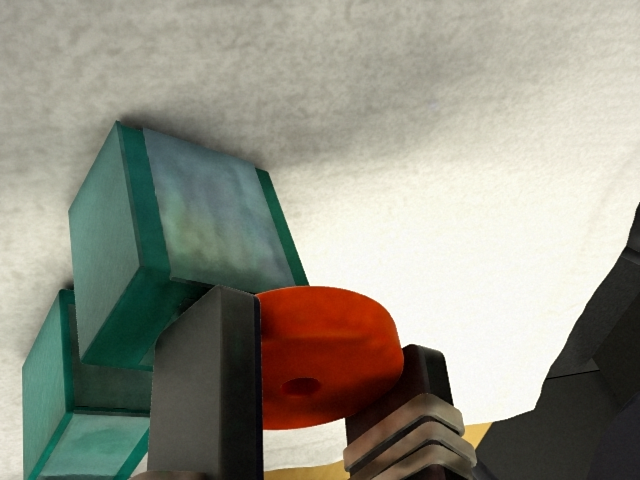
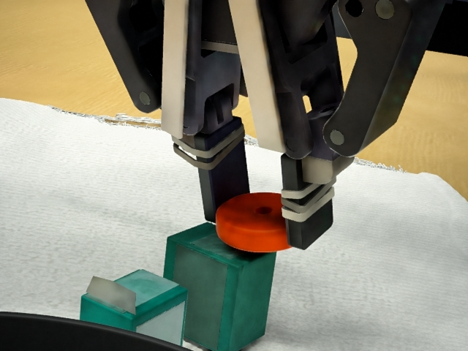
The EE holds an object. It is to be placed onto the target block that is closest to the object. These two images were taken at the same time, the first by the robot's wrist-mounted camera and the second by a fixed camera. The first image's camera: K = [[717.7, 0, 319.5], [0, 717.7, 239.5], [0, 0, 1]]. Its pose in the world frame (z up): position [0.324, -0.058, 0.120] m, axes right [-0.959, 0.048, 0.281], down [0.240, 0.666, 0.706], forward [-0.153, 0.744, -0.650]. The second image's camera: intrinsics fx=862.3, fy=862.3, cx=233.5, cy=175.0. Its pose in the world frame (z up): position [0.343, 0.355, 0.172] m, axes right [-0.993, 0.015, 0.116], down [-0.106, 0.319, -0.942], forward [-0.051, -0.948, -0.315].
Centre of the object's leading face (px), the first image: (293, 340)
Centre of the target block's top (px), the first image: (203, 336)
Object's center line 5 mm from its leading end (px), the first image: (297, 365)
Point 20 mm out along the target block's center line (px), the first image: (225, 435)
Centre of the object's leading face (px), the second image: (263, 231)
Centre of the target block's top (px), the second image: (222, 240)
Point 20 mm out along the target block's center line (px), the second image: (228, 191)
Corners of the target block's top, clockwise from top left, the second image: (166, 234), (208, 219), (278, 246), (238, 264)
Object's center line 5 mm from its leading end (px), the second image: (263, 220)
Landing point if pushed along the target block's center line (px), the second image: (261, 244)
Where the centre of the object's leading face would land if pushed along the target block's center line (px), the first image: (285, 316)
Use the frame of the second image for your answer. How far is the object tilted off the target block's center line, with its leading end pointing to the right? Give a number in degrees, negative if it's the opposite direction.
8
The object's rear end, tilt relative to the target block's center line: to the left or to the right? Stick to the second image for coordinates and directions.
Left
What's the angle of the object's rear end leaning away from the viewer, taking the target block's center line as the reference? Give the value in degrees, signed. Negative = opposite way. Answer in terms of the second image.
-5
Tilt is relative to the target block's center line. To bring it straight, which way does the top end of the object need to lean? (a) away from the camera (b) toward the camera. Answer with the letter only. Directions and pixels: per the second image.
a
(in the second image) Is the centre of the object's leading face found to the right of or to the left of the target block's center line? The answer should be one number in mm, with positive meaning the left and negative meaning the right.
-15
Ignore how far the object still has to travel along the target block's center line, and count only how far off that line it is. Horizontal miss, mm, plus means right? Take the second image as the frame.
15 mm
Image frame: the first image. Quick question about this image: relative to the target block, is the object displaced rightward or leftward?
It's displaced rightward.
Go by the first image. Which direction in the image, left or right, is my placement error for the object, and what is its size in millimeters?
Right, 15 mm
